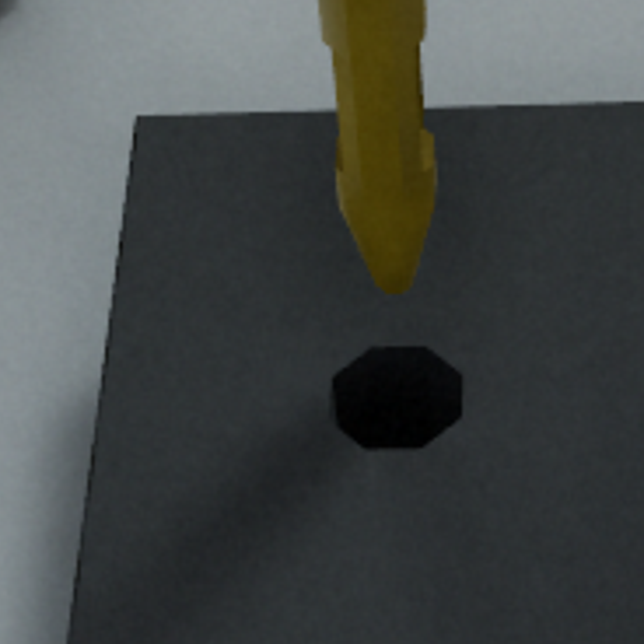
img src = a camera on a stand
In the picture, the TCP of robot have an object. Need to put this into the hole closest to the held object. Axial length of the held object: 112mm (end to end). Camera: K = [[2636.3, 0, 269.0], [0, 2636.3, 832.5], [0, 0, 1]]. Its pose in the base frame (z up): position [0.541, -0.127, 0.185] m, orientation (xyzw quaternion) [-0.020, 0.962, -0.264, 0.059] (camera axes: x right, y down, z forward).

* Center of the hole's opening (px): x=395, y=397
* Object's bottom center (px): x=395, y=283
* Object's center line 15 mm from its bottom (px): x=383, y=141
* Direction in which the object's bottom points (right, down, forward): [0.10, 0.50, 0.86]
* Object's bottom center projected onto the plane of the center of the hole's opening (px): x=401, y=351
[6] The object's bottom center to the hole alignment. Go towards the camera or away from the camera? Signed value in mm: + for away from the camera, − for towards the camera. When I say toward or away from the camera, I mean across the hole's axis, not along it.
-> -4.6
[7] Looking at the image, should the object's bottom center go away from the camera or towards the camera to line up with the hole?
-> Towards
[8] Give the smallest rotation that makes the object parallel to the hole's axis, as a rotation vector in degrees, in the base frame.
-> [1, 1, 0]
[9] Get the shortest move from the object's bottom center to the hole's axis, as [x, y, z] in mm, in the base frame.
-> [0.2, 4.7, 0.0]
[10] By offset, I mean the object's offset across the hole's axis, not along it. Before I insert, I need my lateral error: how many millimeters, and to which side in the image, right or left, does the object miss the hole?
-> 0.8 mm, right
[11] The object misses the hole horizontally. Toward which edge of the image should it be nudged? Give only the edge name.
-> left
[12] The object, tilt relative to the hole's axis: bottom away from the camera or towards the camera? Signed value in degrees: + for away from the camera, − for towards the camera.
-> 1
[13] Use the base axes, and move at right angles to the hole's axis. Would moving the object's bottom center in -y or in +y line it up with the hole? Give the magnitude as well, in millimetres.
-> 4.7 mm +y
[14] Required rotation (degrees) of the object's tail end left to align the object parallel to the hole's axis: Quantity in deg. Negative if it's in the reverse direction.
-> 0
